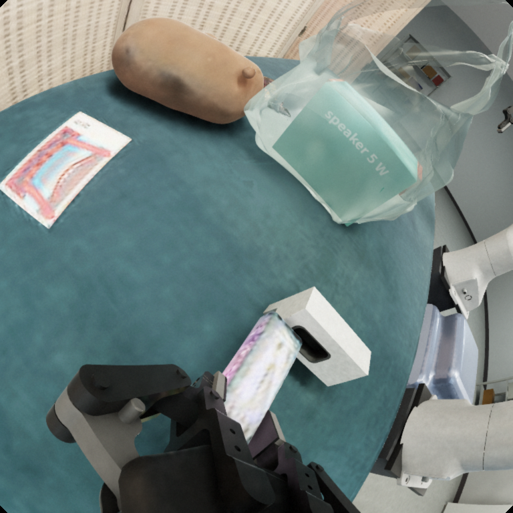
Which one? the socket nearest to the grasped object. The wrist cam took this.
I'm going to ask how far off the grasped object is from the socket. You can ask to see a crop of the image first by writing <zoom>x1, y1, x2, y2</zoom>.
<zoom>210, 260, 390, 440</zoom>
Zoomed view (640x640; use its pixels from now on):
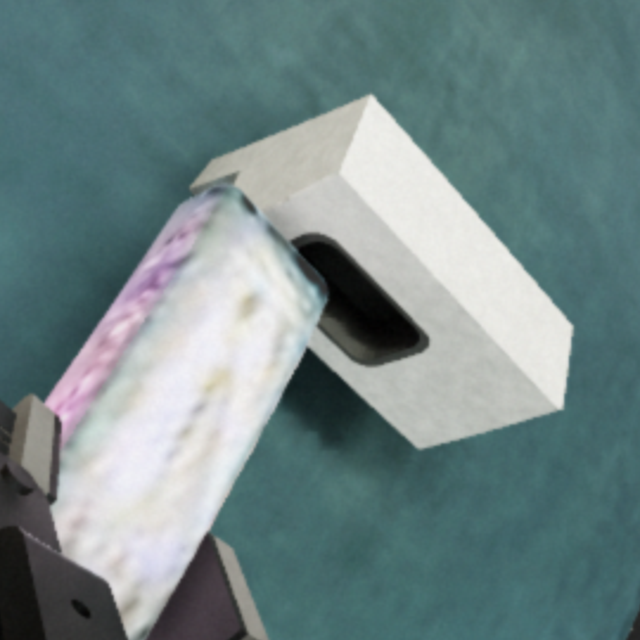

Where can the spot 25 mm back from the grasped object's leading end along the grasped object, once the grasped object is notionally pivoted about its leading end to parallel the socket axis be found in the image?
(218, 320)

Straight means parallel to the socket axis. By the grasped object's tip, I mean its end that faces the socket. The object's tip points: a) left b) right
b

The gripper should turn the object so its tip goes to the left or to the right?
So the tip goes to the left.

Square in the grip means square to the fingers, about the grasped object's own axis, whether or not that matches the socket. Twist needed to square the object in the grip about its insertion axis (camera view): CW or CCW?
CCW

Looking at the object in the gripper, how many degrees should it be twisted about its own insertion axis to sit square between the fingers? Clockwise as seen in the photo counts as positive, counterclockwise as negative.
-7.0°

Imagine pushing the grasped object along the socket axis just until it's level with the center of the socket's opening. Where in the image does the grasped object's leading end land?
(261, 236)

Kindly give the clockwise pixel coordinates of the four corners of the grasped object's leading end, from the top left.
(185, 199), (234, 175), (334, 281), (282, 299)

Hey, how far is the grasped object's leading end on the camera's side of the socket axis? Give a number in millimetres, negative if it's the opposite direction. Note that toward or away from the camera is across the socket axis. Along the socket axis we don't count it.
+11

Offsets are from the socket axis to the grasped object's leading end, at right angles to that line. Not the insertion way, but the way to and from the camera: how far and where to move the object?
11 mm farther from the camera

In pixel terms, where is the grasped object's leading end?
(259, 240)

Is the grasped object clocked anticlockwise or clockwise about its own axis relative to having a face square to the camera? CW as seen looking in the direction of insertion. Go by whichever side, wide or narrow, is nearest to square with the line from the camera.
clockwise

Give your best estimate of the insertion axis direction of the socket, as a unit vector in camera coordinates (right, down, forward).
[0.41, -0.45, 0.79]

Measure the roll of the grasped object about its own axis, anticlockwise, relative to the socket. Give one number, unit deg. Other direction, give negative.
-0.8

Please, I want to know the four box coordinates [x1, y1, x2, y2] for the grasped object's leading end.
[185, 175, 334, 299]

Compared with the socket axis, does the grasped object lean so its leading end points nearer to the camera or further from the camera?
nearer

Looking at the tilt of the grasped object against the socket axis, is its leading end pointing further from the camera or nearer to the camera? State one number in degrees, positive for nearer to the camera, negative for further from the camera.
+2.1

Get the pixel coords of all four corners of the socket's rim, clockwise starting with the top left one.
(259, 265), (324, 235), (428, 341), (361, 364)

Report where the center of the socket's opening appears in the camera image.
(344, 304)

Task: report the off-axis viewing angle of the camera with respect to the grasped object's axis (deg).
50.4

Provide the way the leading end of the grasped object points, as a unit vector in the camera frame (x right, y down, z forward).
[0.44, -0.47, 0.76]

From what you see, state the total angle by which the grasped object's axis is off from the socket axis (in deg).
2.8
